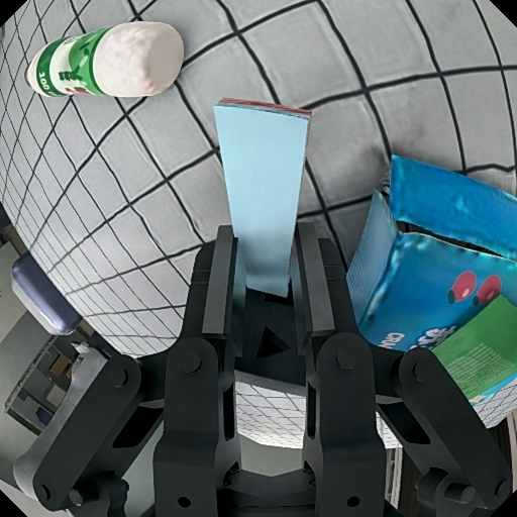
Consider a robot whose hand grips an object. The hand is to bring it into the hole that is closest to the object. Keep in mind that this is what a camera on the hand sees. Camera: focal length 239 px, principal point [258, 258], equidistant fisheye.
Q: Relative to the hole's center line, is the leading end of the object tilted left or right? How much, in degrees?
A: 0 degrees

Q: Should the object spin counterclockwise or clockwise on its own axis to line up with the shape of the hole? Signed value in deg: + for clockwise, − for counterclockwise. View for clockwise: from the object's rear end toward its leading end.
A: -1

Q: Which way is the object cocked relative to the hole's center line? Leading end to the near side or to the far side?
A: Far side

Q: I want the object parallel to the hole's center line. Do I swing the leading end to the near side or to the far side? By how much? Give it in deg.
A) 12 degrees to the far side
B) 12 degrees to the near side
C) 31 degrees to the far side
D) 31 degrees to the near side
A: B

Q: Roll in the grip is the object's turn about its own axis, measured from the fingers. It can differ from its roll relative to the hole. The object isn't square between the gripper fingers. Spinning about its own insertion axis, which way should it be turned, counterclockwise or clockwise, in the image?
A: counterclockwise

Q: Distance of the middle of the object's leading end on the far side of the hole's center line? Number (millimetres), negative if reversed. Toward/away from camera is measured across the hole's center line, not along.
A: 3

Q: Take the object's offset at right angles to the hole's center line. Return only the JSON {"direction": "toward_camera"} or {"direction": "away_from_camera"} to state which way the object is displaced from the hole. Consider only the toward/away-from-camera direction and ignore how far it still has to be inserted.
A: {"direction": "away_from_camera"}

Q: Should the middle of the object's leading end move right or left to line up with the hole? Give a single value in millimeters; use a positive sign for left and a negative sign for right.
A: -7

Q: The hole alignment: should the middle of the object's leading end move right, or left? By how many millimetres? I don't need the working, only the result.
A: 7 mm right
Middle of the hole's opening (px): [285, 287]
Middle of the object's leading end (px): [270, 276]
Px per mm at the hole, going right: 2.3
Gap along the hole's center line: 4 mm
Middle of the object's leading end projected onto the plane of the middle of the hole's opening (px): [270, 280]
